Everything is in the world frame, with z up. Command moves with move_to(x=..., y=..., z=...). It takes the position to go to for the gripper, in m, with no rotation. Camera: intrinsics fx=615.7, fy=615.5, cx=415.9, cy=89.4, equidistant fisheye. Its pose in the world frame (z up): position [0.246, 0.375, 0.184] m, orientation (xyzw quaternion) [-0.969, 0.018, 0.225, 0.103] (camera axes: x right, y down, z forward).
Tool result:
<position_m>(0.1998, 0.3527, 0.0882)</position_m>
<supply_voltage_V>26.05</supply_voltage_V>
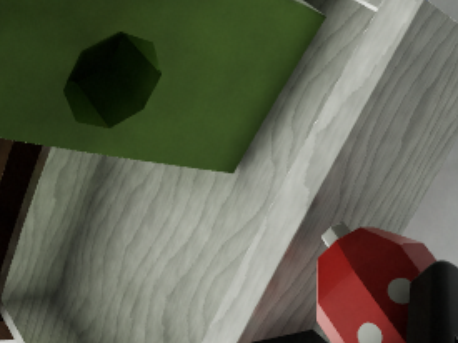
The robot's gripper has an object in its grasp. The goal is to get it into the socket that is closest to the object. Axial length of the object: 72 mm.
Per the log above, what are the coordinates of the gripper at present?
(0.1998, 0.3527, 0.0882)
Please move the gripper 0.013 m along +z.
move_to(x=0.1998, y=0.3527, z=0.1012)
